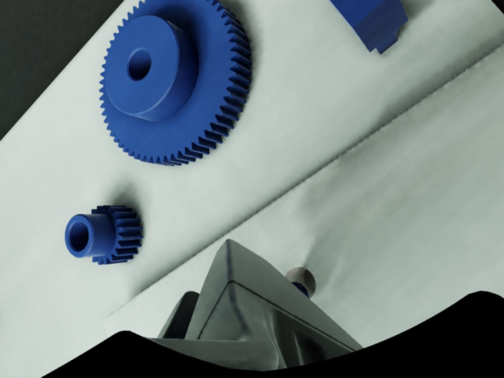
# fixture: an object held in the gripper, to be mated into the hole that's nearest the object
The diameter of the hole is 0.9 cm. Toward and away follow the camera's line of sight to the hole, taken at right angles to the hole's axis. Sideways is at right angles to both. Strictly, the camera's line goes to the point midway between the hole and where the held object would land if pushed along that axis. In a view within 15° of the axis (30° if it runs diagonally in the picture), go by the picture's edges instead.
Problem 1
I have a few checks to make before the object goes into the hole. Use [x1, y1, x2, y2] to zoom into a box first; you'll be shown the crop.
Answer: [240, 230, 350, 340]
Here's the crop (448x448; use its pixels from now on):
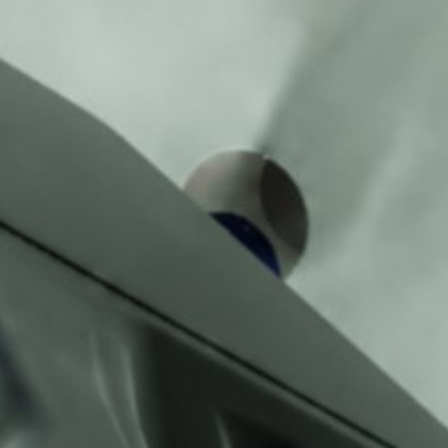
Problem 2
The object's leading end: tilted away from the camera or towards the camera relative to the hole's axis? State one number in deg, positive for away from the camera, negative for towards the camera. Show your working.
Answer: If it were straight, the object would be seen about 26° from end-on
It's seen about 30° from end-on
Its rear end leans 30 - 26 = 4° away from the camera, so its leading end points towards the camera
Answer: -4
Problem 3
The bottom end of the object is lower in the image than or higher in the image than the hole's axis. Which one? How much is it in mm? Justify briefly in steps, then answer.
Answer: Leading end at (225, 276), hole at (241, 220)
Gap along the axis ≈ 5.1 mm
Pushed straight in, it lands at (257, 263)
Its miss has a component of 46.0 px down in the image
Scale that way ≈ 15.81 px/mm
Offset = 46.0 / 15.81 = 2.9 mm
Answer: Lower, 2.9 mm
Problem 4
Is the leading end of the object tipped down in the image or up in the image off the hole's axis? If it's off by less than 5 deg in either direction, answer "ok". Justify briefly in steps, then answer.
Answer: Leading end at (225, 276)
10 mm back along its center line: (139, 285)
If it were straight, that would be at (155, 305)
The difference has a component of 24.1 px up in the image
At about 17.99 px/mm, that's 24.1 / 17.99 = 1.3 mm
Its rear end leans asin(1.3 / 10) = 7° that way, so its leading end points down in the image
Answer: Down
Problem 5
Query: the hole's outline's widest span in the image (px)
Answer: 141 px
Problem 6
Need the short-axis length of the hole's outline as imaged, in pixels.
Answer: 124 px
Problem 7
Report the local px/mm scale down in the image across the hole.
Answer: 15.7
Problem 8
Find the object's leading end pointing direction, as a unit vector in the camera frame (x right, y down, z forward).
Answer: [0.58, 0.16, 0.80]
